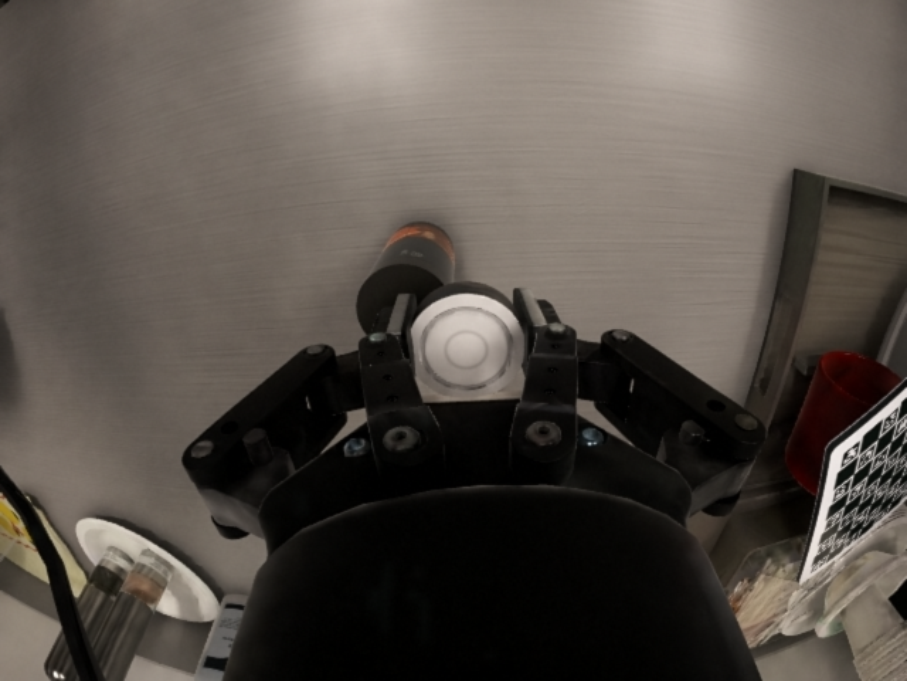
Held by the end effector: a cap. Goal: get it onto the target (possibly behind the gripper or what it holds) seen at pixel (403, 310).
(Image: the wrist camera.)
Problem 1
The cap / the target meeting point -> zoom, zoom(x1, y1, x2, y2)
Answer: zoom(320, 180, 670, 530)
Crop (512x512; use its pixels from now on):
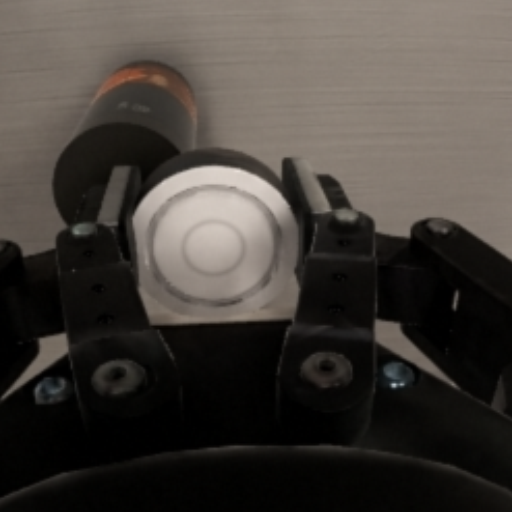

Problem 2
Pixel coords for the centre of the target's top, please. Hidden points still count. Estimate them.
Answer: [122, 190]

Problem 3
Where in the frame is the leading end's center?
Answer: [213, 224]

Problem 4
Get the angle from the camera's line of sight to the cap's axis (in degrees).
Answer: 26 degrees

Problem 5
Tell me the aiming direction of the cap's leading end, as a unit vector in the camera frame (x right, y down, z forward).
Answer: [0.02, -0.46, 0.89]

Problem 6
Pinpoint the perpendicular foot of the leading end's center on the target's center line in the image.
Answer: [112, 226]

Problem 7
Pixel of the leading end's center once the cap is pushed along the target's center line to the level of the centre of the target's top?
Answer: [212, 188]

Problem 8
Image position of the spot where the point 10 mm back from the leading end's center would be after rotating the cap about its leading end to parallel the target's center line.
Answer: [213, 243]

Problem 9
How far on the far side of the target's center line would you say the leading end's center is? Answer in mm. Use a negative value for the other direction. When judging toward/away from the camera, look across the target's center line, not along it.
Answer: -4.1

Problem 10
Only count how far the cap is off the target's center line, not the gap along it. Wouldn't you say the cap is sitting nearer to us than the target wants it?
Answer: Yes

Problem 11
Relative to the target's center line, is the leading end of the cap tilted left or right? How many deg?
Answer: 0 degrees

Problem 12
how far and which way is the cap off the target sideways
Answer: 25.0 mm right
